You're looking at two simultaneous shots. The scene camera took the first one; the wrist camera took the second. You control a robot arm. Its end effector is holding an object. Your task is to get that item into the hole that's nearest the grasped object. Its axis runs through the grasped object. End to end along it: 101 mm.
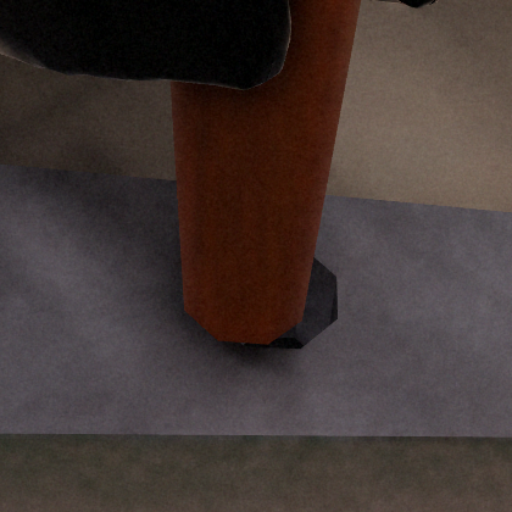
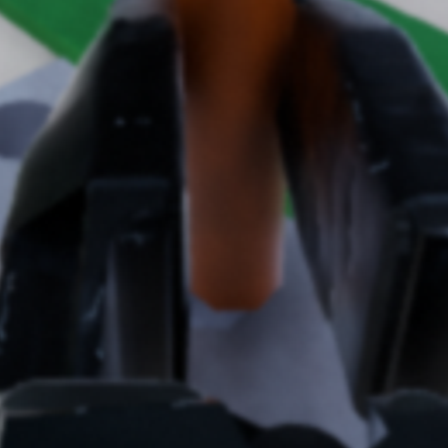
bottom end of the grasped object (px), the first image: [245, 298]
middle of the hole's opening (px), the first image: [274, 293]
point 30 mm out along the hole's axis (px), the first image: [276, 123]
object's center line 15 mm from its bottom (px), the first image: [250, 216]
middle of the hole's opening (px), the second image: [199, 278]
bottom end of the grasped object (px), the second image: [231, 270]
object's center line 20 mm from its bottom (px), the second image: [231, 176]
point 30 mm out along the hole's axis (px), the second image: [219, 132]
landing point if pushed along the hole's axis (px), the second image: [229, 282]
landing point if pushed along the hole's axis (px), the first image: [246, 310]
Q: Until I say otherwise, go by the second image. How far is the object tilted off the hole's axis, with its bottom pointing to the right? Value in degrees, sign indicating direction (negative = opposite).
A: 6.1
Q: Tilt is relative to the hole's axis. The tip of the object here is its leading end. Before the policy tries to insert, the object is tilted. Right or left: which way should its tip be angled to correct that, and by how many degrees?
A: Left, 6.1 degrees
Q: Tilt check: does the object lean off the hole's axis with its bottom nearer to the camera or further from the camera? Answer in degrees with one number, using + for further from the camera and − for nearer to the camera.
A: 2.2
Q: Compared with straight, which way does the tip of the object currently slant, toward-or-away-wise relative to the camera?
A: Away from the camera
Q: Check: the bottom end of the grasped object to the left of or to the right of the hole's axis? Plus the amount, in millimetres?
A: 4.8 mm right
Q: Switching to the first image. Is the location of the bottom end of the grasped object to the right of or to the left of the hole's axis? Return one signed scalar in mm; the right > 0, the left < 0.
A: -3.9
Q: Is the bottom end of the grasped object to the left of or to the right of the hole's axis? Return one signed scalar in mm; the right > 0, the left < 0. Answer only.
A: -3.9
